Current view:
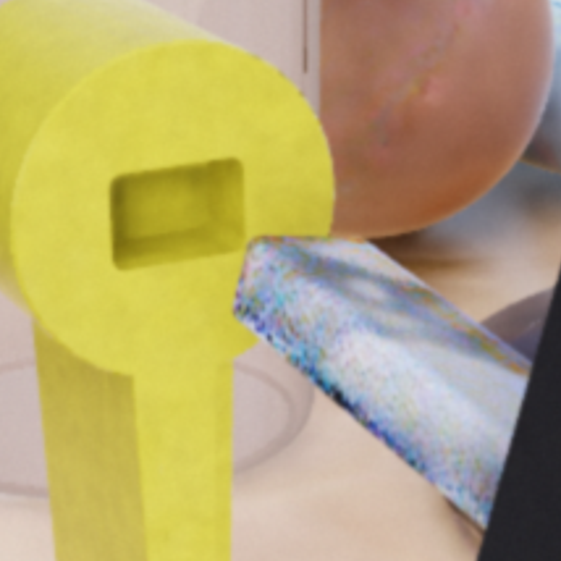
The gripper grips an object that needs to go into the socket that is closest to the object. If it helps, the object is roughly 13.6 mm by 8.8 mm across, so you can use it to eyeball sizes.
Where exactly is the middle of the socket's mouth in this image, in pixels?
[178, 214]
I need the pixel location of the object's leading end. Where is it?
[294, 273]
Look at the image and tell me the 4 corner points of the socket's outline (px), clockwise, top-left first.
[108, 176], [243, 155], [246, 250], [112, 272]
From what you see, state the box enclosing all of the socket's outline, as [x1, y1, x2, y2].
[108, 155, 246, 272]
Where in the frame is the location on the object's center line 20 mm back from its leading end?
[408, 364]
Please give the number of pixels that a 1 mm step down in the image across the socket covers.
9.1
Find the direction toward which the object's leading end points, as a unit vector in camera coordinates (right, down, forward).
[-0.46, -0.40, 0.79]
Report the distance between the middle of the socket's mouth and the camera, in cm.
26.3 cm
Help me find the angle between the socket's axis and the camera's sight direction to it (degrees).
27.8
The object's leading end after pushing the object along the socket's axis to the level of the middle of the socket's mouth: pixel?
[182, 200]
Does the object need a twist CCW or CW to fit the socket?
It needs a 12.2° twist CCW.
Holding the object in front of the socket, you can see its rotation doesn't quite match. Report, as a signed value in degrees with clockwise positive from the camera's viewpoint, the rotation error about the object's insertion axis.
+12.2 degrees
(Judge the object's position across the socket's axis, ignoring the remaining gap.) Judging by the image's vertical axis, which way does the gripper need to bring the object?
Down
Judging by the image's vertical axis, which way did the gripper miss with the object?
Up
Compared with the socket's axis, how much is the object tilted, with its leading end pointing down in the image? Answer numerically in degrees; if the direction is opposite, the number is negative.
-8.5
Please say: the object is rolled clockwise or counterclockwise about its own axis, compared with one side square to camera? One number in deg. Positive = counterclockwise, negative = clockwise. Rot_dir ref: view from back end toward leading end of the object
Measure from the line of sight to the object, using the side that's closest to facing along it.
30.8
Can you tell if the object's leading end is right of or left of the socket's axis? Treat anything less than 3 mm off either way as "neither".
neither
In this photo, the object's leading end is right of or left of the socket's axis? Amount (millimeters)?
0.4 mm right
